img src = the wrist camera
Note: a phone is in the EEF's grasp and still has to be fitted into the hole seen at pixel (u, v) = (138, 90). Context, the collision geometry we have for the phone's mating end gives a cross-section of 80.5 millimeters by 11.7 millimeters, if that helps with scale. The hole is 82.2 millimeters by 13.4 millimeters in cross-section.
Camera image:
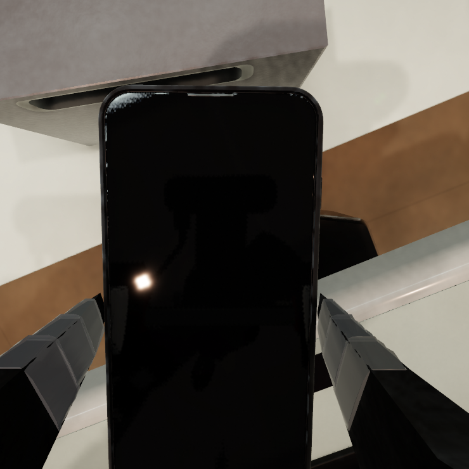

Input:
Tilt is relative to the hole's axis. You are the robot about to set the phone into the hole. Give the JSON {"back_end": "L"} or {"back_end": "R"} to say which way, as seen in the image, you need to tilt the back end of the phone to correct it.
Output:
{"back_end": "R"}
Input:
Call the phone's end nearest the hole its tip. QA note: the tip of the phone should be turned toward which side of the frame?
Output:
Left
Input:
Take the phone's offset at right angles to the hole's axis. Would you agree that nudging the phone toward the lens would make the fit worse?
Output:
Yes
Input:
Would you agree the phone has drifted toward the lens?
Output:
Yes
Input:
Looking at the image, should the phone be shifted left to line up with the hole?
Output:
Yes
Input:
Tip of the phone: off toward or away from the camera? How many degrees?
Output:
Away, 2°
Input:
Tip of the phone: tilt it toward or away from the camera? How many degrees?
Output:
Toward, 2°
